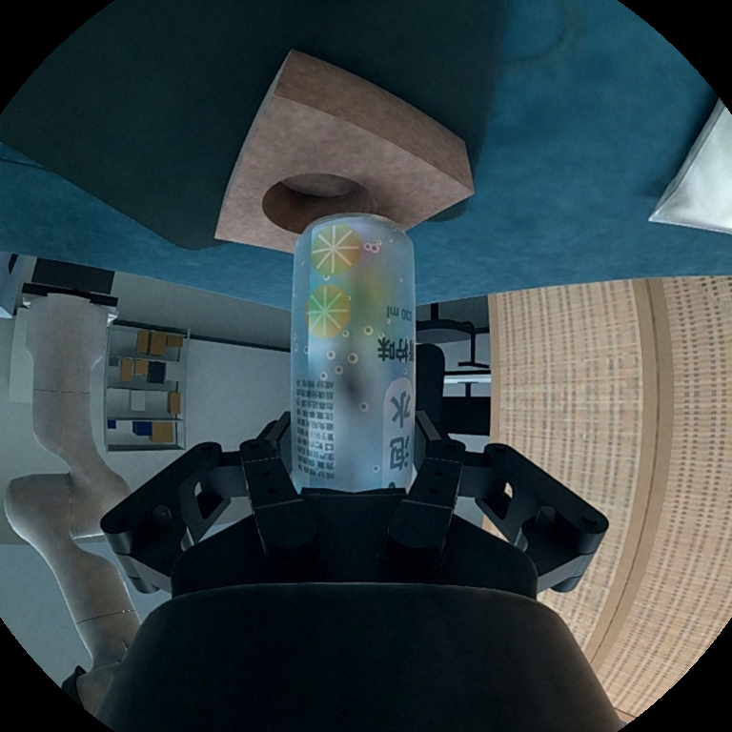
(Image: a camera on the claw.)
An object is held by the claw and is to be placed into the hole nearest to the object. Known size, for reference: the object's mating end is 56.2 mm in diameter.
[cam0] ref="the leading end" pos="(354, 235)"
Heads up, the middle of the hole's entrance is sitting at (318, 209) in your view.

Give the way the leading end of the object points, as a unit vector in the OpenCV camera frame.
[0.01, -1.00, -0.01]
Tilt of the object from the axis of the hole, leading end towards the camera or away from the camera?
Towards
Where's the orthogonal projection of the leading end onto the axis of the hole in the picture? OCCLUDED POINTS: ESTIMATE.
(316, 234)
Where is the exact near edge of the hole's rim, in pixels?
(318, 172)
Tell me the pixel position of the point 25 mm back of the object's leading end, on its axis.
(353, 284)
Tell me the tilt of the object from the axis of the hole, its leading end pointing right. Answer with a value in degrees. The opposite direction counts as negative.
-1.0
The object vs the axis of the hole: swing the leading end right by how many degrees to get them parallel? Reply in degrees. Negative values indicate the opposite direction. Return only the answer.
1.0
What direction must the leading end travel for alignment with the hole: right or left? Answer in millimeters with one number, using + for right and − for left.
-18
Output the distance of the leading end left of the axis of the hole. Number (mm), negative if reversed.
-18
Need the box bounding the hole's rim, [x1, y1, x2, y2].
[262, 173, 376, 236]
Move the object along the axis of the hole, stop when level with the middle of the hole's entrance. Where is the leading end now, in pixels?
(355, 210)
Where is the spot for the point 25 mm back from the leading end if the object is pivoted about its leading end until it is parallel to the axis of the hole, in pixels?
(352, 283)
